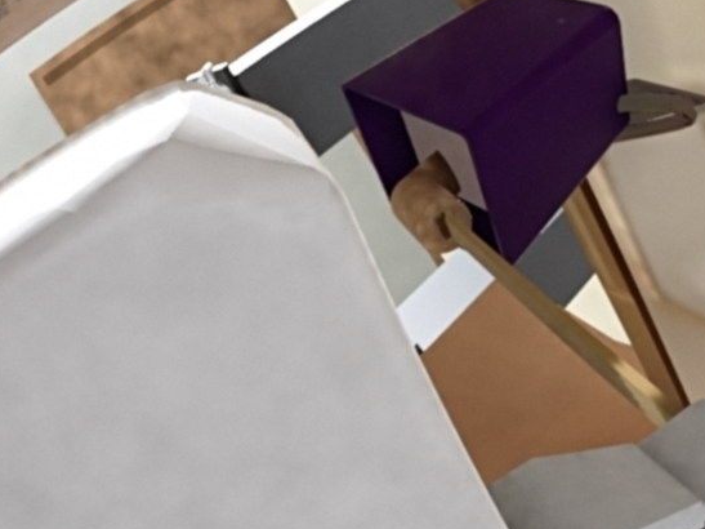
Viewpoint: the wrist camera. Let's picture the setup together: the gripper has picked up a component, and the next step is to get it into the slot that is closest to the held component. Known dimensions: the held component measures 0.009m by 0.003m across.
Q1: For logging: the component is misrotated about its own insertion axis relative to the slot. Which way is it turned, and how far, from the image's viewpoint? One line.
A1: clockwise 8 degrees
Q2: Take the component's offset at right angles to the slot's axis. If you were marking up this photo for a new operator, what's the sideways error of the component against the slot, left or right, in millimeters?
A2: Left, 1.5 mm
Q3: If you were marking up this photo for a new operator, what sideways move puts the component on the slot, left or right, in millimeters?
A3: Right, 1.5 mm
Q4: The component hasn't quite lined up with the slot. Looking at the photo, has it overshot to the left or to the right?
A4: It has overshot to the left.
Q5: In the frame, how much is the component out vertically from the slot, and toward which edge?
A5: 4.5 mm, toward the top edge
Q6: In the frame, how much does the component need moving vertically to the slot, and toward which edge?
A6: 4.5 mm, toward the bottom edge
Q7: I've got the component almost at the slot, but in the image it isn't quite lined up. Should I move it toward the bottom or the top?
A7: bottom
